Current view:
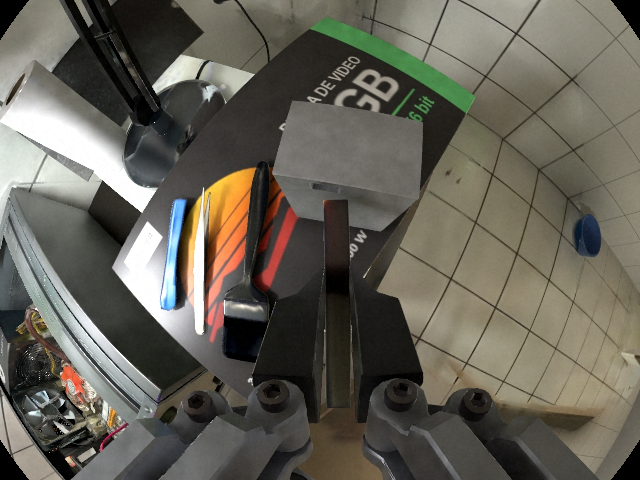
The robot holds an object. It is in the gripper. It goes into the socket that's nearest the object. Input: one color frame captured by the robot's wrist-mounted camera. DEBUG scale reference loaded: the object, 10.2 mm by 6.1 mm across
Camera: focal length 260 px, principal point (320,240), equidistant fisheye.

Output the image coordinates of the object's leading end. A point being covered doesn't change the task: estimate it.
(335,201)

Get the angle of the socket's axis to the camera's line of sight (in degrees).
72°

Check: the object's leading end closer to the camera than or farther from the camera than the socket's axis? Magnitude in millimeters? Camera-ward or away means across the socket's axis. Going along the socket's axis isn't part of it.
Farther, 3 mm

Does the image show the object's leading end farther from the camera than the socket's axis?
Yes

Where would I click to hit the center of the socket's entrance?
(325,188)

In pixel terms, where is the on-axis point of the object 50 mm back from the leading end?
(337,323)

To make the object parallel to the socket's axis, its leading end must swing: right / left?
Right

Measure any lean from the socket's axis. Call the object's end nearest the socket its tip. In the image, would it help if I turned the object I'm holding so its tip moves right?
Yes

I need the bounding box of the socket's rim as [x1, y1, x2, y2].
[310, 182, 340, 193]

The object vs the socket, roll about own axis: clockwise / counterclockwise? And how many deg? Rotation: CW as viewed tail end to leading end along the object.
Counterclockwise, 1°

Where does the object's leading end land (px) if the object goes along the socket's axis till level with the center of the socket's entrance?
(337,192)

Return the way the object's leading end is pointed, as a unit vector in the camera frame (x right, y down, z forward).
[-0.01, -0.99, 0.13]

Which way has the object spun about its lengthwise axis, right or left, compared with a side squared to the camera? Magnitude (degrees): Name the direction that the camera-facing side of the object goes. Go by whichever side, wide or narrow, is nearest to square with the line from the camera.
Right, 1°
